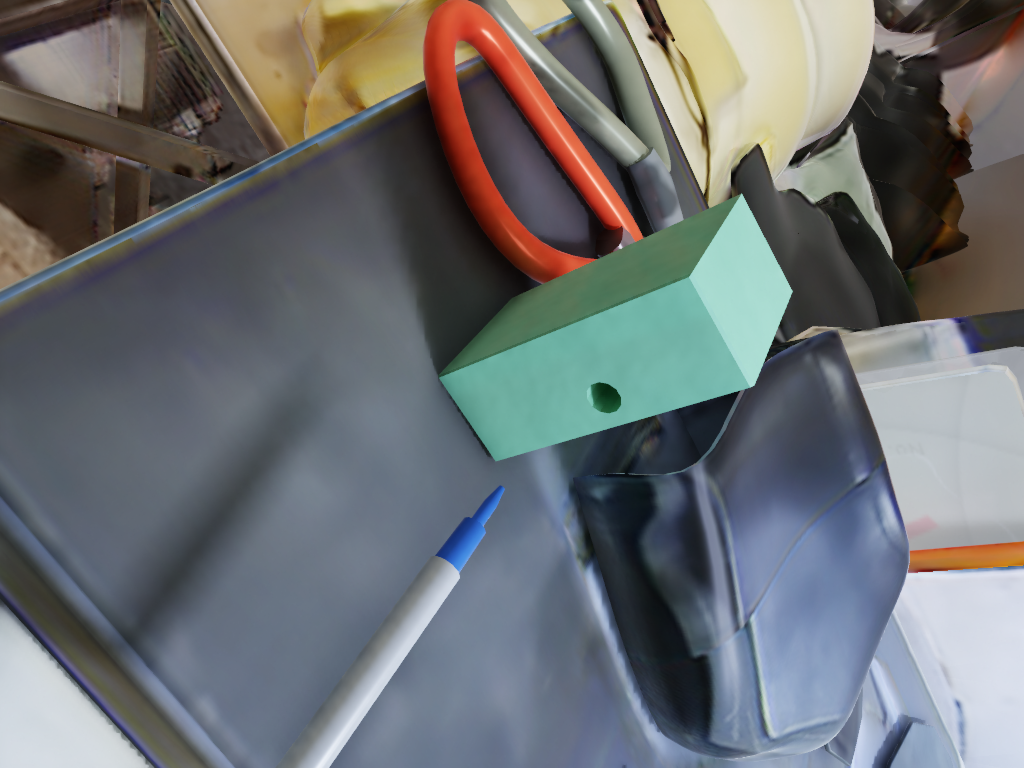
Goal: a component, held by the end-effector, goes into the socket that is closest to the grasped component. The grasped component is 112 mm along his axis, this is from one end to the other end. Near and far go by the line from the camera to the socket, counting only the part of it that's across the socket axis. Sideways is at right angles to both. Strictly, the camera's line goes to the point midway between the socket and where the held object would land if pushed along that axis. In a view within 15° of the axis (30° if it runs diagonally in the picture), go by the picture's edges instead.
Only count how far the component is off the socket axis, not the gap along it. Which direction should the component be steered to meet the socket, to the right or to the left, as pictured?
It should be steered to the right.
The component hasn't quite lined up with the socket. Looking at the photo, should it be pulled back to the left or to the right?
It should be pulled back to the right.
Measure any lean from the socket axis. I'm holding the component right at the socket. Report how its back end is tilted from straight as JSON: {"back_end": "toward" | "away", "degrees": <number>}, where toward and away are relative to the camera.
{"back_end": "away", "degrees": 9}
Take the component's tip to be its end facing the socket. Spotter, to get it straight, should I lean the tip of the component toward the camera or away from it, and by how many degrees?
Away from the camera, 9°
